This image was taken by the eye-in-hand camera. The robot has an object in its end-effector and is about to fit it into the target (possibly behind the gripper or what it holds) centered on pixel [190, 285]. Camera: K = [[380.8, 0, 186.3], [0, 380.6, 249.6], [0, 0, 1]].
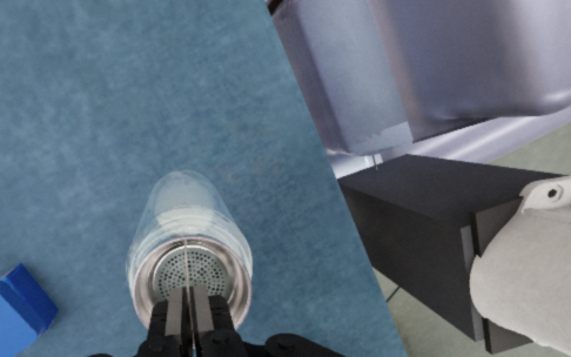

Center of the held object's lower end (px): x=191, y=283
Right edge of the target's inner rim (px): x=244, y=279
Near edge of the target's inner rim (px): x=185, y=233
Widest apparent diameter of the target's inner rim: 108 px
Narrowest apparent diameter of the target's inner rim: 99 px
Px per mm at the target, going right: 2.1
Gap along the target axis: 4 mm
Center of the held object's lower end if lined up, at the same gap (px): x=191, y=289
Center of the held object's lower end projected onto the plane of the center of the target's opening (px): x=191, y=279
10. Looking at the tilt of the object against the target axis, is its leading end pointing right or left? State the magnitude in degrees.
Right, 1.1 degrees
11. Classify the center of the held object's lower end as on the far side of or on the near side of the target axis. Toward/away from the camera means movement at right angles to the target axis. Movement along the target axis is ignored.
Near side
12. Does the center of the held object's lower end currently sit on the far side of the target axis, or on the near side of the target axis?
Near side
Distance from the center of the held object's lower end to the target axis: 3 mm
